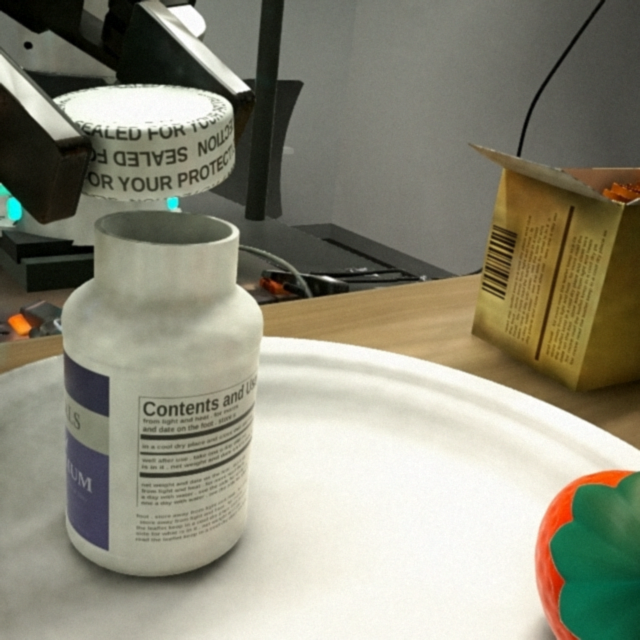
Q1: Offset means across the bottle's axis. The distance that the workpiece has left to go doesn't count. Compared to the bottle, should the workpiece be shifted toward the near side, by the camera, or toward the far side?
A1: Toward the near side, 3.7 mm.
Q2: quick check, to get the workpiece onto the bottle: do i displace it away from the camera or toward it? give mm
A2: toward the camera, 3.7 mm
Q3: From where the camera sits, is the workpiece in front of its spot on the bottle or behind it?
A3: behind
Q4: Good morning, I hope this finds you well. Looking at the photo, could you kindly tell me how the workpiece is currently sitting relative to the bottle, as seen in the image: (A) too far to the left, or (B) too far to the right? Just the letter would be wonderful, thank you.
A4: A
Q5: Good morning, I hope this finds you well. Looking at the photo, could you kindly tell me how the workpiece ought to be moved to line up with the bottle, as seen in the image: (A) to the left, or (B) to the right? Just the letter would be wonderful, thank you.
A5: B
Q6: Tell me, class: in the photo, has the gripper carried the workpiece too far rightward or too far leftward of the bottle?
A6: It has carried it too far leftward.
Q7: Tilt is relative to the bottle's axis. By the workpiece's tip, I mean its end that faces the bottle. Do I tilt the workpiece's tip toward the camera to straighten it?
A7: Yes.
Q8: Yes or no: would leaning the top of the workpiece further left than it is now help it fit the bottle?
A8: no
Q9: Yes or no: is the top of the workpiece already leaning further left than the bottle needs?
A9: yes
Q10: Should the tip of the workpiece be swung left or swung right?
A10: It should be swung left.
